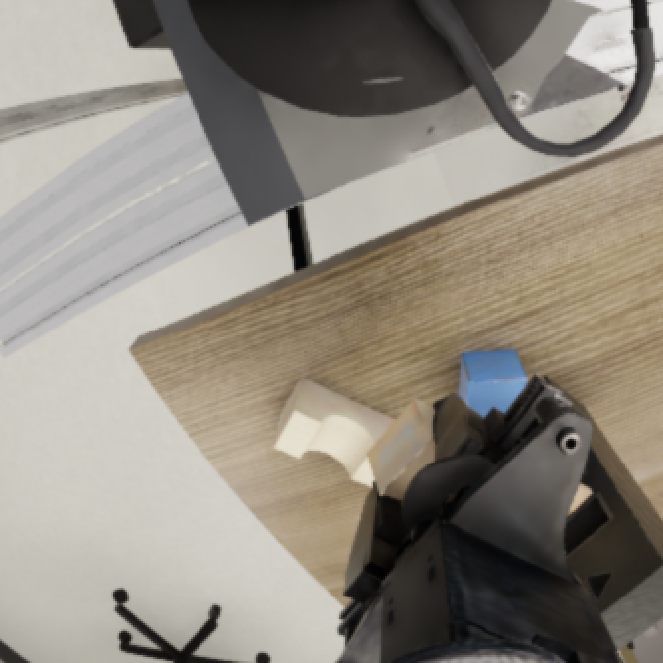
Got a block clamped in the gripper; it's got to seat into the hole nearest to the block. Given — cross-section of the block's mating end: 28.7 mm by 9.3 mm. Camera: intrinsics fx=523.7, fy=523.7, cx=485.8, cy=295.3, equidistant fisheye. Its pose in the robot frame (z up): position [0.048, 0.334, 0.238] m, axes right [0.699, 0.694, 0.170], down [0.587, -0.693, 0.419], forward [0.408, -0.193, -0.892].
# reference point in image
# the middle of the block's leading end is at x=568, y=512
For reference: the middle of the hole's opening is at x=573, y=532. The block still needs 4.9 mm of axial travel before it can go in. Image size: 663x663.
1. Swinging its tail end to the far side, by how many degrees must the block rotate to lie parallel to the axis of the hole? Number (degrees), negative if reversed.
+5
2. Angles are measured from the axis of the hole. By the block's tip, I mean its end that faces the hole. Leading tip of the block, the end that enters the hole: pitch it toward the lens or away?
Toward the lens
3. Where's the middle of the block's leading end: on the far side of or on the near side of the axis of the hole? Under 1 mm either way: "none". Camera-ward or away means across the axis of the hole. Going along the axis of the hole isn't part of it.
Far side
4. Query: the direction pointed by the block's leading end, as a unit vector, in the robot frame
[0.99, 0.07, -0.13]
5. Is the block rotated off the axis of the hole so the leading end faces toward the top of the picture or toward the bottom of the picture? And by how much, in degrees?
7° up
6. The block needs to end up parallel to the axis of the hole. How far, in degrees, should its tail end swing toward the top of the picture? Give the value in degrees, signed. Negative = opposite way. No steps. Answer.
+7
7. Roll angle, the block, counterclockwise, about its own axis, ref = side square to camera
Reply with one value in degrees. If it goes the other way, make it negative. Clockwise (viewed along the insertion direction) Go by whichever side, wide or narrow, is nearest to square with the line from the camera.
-34
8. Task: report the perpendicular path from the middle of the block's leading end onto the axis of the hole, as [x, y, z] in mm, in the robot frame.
[0.0, -3.8, 6.9]
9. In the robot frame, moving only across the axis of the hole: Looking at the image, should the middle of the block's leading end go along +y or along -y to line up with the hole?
-y
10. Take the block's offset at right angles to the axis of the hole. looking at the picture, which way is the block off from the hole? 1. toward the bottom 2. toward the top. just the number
2
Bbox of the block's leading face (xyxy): [545, 487, 593, 536]
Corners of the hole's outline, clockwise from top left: x=540, y=544, x=596, y=496, x=609, y=519, x=550, y=568
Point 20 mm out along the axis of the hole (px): x=544, y=517
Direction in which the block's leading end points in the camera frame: [0.71, 0.48, 0.51]
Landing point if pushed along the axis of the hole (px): x=575, y=516
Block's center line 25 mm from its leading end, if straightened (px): x=531, y=491
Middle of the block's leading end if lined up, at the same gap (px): x=566, y=529
